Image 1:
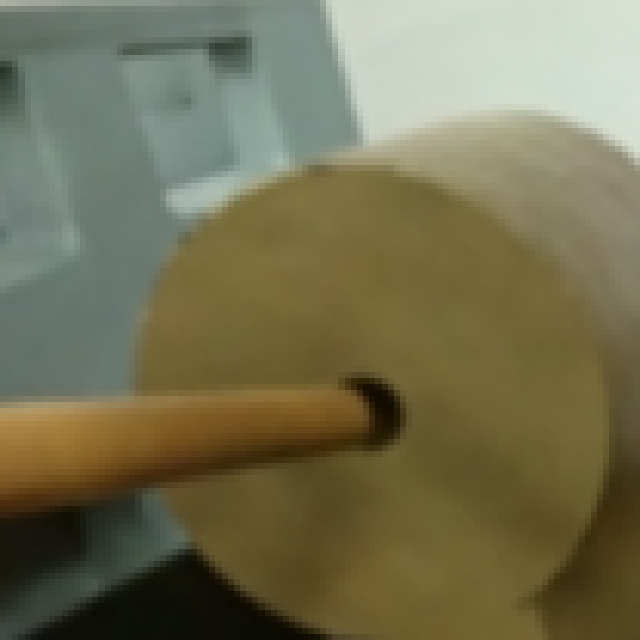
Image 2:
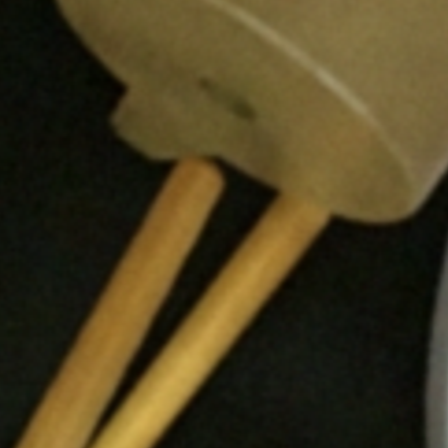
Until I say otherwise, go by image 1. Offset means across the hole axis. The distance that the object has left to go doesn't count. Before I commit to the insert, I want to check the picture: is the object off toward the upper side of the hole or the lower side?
It's off toward the upper side in the picture.

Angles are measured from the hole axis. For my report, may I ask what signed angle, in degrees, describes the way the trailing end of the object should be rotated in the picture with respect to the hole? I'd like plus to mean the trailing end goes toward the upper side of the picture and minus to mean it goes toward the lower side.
-14°

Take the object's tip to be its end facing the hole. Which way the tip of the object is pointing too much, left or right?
It points too much to the right.

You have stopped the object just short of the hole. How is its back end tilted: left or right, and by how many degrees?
Left, 4°

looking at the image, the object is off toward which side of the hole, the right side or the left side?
the right side

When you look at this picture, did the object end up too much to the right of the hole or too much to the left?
right

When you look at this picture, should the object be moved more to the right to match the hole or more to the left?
left
